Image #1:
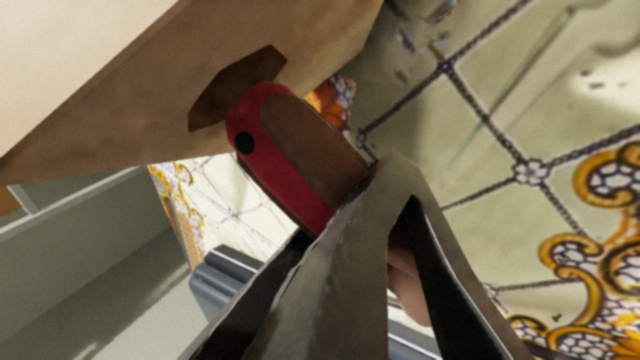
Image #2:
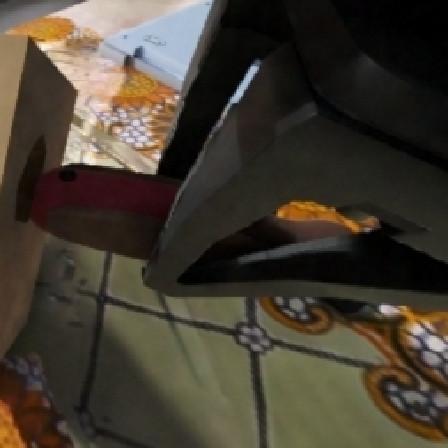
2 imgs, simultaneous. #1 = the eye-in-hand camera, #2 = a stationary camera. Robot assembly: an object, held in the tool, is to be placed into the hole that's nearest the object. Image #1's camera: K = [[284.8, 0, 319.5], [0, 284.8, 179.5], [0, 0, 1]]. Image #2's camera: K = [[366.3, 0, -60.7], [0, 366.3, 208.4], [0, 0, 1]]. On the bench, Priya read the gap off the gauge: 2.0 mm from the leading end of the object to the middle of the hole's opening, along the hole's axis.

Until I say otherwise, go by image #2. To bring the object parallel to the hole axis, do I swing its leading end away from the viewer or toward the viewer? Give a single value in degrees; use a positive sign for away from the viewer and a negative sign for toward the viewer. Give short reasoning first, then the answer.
If it were straight, the object would be seen about 78° from end-on
It's seen about 83° from end-on
Its rear end leans 83 - 78 = 5° away from the viewer, so its leading end points toward the viewer
So: 5
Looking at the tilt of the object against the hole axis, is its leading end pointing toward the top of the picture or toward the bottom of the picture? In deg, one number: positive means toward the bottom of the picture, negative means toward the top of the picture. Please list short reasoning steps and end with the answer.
Leading end at (33,196)
50 mm back along its center line: (188,226)
If it were straight, that would be at (191,232)
The difference has a component of 4.5 px toward the top of the picture
At about 3.17 px/mm, that's 4.5 / 3.17 = 1.4 mm
Its rear end leans asin(1.4 / 50) = 2° that way, so its leading end points toward the bottom of the picture
So: 2
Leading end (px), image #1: (245,101)
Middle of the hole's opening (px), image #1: (237,91)
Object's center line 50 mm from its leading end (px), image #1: (359,221)
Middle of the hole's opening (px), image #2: (31,182)
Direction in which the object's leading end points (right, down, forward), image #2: [-0.92, -0.20, 0.35]
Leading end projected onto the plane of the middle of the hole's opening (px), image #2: (28,195)
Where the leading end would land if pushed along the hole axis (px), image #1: (241,95)
